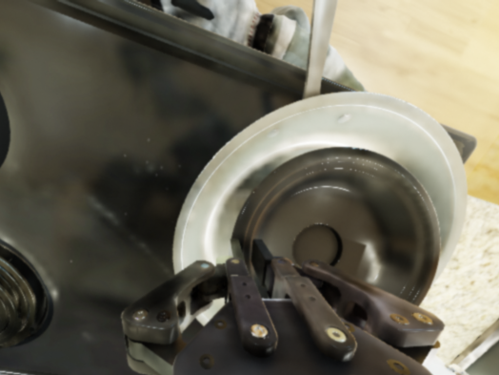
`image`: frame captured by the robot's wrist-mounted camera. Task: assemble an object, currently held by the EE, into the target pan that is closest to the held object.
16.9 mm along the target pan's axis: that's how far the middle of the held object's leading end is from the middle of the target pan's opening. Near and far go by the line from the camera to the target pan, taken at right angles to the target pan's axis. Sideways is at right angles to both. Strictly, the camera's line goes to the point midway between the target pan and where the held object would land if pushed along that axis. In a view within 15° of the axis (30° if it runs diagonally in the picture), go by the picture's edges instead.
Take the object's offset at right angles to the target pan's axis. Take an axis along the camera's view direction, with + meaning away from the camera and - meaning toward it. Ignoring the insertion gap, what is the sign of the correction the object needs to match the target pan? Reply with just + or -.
+

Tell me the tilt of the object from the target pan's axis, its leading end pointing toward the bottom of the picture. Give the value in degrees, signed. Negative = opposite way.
+13

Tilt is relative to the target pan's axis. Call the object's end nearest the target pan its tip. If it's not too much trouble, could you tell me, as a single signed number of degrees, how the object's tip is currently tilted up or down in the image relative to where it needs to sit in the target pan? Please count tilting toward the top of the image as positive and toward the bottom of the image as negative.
-13°

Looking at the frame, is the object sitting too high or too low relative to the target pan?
Too high

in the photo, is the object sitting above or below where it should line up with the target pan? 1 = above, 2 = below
1
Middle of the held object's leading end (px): [314, 248]
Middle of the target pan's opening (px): [316, 253]
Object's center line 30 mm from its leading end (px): [334, 254]
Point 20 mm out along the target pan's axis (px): [326, 262]
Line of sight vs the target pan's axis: 41°
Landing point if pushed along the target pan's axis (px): [306, 240]
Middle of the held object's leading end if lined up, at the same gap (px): [325, 260]
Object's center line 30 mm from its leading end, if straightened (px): [332, 263]
